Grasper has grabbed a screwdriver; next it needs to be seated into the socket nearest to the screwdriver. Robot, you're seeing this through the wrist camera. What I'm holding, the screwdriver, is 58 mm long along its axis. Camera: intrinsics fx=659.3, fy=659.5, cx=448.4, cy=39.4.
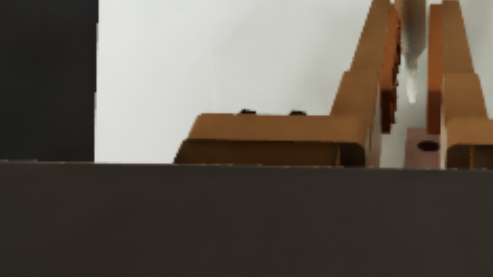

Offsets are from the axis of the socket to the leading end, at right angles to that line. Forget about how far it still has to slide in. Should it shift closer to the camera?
No
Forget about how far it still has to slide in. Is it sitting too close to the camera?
Yes
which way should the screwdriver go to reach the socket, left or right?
right
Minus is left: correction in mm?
4.7 mm
